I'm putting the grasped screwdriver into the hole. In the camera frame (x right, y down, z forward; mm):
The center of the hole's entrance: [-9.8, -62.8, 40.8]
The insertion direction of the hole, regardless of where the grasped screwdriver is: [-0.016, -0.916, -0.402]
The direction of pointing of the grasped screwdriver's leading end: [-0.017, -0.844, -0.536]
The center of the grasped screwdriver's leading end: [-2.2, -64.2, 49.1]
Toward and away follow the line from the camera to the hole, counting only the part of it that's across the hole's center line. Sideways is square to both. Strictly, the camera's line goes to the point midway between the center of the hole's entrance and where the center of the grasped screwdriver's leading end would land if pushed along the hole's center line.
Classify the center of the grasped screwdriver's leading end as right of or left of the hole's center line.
right
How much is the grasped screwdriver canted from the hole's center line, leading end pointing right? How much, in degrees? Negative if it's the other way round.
-1
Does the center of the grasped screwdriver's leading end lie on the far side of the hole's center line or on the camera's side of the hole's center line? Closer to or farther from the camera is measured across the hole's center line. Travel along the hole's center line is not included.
far side
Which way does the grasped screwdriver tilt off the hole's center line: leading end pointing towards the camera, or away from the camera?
towards
